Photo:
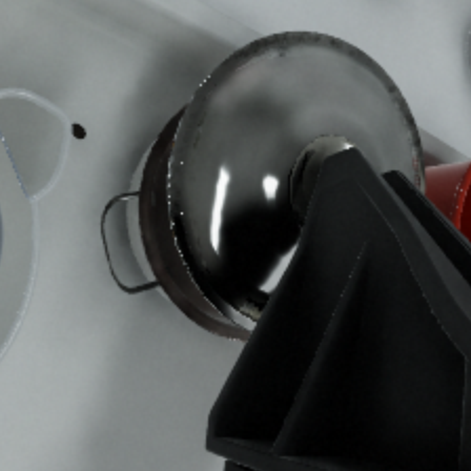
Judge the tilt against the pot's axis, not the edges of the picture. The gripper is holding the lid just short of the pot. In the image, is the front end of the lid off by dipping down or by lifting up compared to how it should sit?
up

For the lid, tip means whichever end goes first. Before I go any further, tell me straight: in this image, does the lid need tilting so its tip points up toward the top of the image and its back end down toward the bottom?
No

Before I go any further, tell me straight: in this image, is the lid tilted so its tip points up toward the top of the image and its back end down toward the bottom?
Yes

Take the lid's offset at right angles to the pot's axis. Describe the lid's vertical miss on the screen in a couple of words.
Too far up

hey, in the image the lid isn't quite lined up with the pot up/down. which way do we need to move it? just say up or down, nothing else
down

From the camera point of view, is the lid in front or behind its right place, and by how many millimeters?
In front, 8.3 mm
